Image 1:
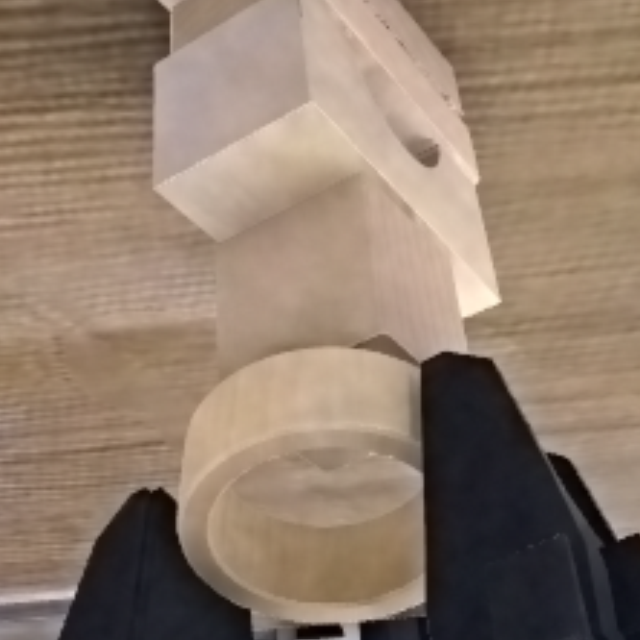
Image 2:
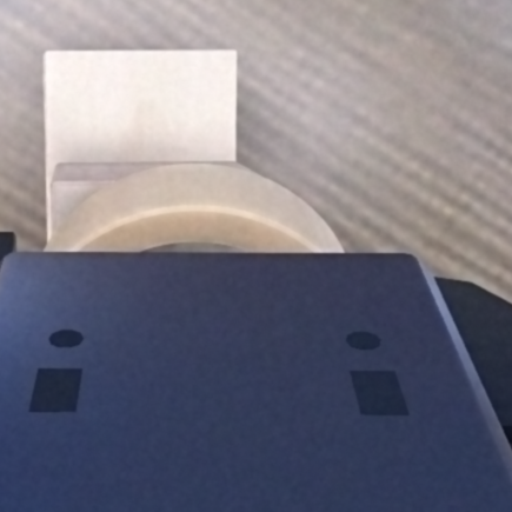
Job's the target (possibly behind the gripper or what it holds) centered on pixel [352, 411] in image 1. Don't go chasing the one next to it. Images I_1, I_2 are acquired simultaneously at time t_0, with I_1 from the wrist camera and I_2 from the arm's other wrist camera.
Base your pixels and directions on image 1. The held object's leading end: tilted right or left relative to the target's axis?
Right

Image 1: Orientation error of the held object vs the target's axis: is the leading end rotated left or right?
Right

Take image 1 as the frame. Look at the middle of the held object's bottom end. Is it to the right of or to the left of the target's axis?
Left

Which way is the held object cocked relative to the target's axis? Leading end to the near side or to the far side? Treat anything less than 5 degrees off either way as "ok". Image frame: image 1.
Far side

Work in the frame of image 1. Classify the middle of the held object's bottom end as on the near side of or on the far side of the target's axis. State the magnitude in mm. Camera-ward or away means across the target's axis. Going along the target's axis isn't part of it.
Near side, 0.8 mm

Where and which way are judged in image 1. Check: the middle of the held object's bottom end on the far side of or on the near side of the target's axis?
Near side
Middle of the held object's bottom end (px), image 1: [327, 453]
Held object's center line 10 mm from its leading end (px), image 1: [329, 507]
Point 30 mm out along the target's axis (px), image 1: [374, 605]
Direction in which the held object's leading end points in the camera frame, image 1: [0.02, -0.61, 0.79]
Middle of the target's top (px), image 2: [161, 287]
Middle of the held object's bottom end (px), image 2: [191, 318]
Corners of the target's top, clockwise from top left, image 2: [48, 178], [272, 175], [269, 391], [53, 396]
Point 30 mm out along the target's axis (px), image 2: [180, 338]
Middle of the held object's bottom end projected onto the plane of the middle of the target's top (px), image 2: [186, 307]
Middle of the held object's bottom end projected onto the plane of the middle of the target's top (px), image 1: [323, 411]
